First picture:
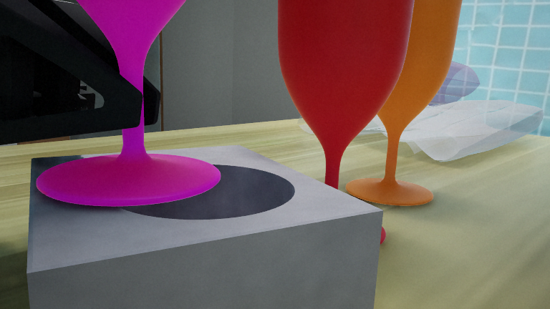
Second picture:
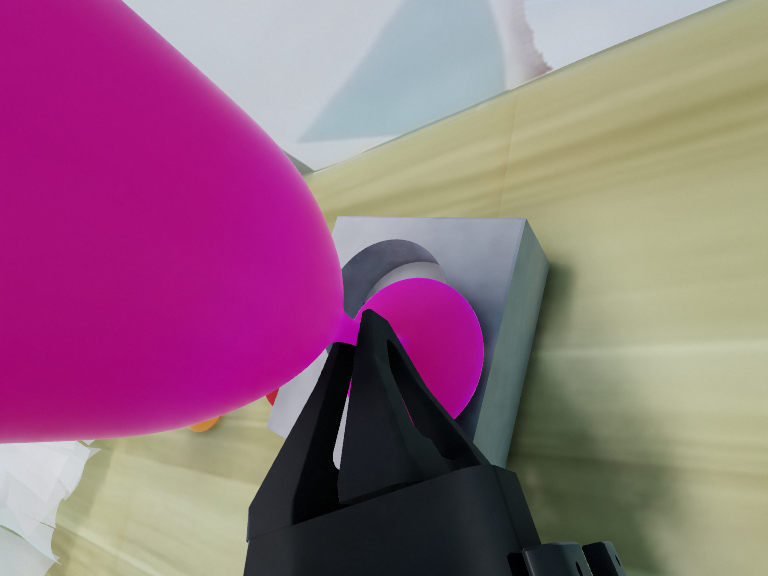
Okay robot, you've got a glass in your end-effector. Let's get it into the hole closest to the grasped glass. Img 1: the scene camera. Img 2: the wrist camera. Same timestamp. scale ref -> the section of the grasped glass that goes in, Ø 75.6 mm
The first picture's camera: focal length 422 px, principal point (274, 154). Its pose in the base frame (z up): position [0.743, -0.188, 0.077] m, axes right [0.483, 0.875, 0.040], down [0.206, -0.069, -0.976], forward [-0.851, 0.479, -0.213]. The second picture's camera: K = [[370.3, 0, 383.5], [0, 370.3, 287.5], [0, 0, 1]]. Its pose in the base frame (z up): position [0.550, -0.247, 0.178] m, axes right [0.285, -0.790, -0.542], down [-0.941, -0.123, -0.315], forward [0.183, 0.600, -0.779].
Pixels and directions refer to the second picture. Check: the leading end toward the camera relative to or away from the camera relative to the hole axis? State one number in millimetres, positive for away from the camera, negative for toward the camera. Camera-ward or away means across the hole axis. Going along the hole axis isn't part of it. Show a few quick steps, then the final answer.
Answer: The second picture: leading end at (406, 353), hole at (378, 307)
The first picture: leading end at (134, 178), hole at (203, 186)
Let g be the gap along the axis, d the offset away from the second picture's camera, and s the offset downward in the second picture
s ≈ 15.1 mm
In the second picture it looks -21.7 mm out along the axis: 0.62 g + 0.78 d - 0.05 s = -21.7
In the first picture it looks 3.9 mm out along the axis: 0.96 g + 0.06 d + 0.28 s = 3.9
Solving: g = 1.4 mm, d = -28.0 mm
Final answer: -28.0
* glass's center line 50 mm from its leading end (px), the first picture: (131, 62)
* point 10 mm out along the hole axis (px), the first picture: (203, 163)
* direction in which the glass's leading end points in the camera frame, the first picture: [-0.04, 0.98, 0.22]
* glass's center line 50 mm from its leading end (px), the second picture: (340, 328)
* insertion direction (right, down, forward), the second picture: [0.54, 0.32, 0.78]
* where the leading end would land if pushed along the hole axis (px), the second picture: (408, 353)
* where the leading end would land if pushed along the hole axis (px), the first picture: (134, 180)

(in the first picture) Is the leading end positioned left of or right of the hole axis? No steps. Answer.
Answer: left

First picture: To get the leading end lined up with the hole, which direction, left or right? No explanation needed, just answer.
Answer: right
